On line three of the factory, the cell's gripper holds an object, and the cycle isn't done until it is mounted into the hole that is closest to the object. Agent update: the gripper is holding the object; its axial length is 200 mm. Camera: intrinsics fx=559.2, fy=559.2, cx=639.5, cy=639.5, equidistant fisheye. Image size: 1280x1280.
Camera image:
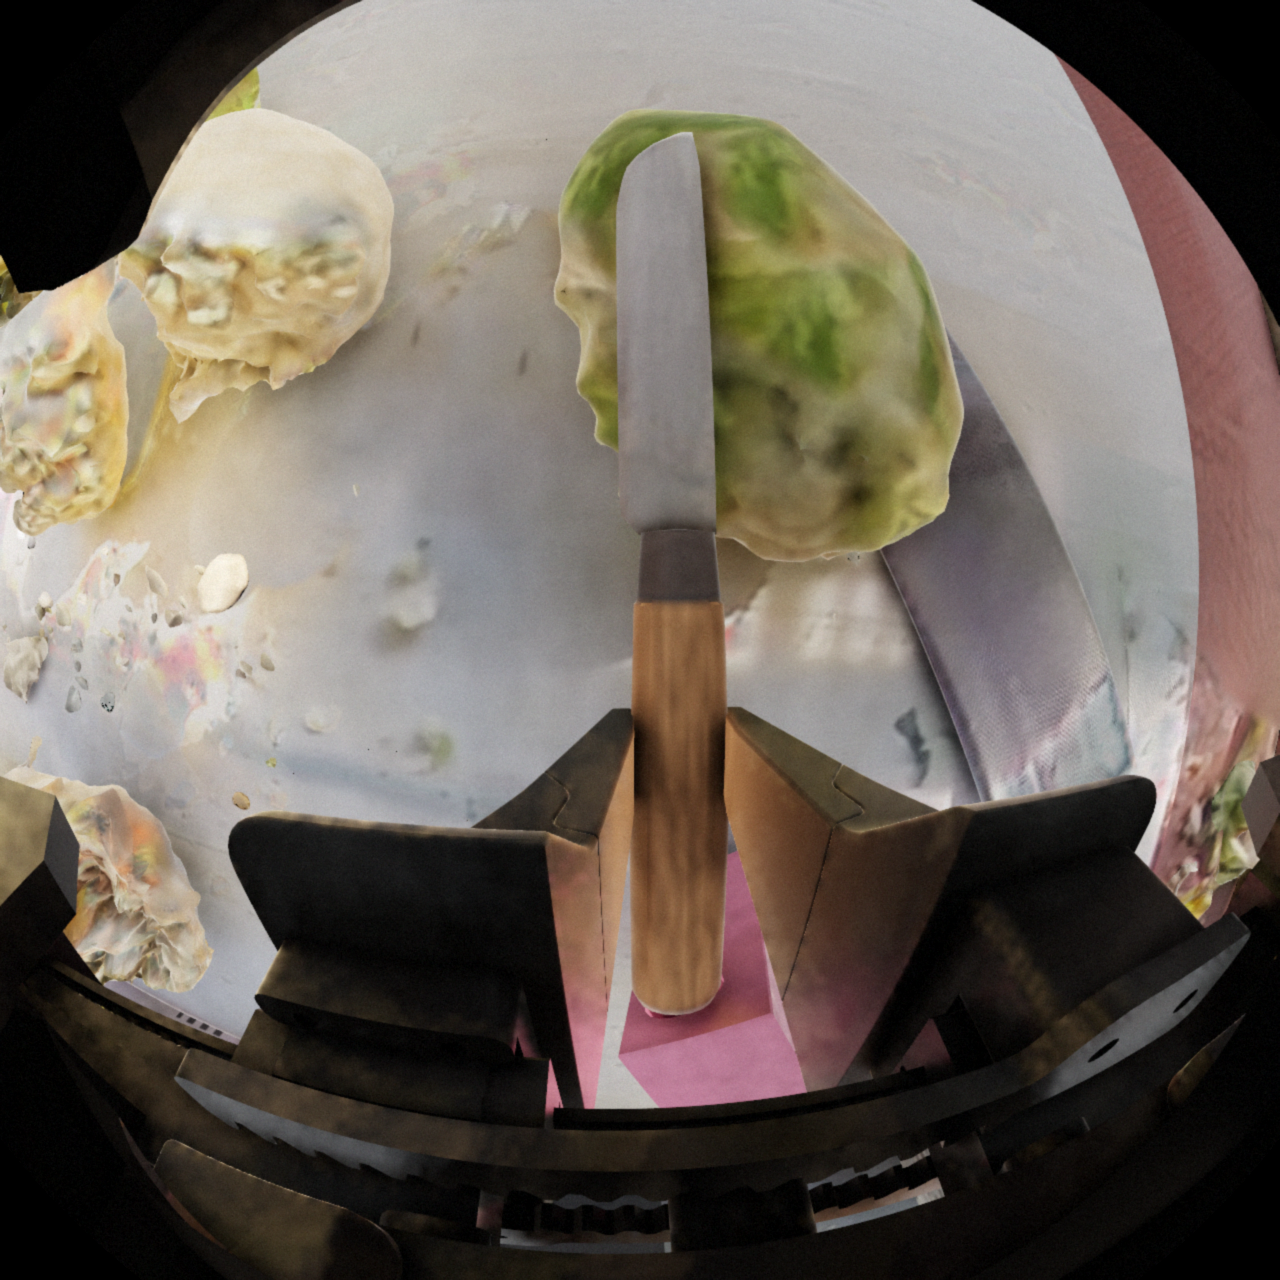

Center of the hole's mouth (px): (683, 993)
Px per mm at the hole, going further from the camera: 2.2
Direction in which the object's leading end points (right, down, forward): [0.02, 0.99, 0.15]
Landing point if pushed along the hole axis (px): (683, 1010)
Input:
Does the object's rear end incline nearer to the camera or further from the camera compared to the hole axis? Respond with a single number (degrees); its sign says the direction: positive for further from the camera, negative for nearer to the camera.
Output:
-14
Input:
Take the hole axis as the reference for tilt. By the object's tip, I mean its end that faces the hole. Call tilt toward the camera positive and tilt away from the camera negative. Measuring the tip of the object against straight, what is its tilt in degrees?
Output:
-14°
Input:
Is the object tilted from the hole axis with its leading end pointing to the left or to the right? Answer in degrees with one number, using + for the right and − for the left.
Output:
-22
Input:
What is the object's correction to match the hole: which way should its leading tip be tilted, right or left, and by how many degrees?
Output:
Right, 22 degrees
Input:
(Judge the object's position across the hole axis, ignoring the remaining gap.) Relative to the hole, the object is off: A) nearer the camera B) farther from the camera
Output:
A
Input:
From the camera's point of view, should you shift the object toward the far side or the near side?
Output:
The far side
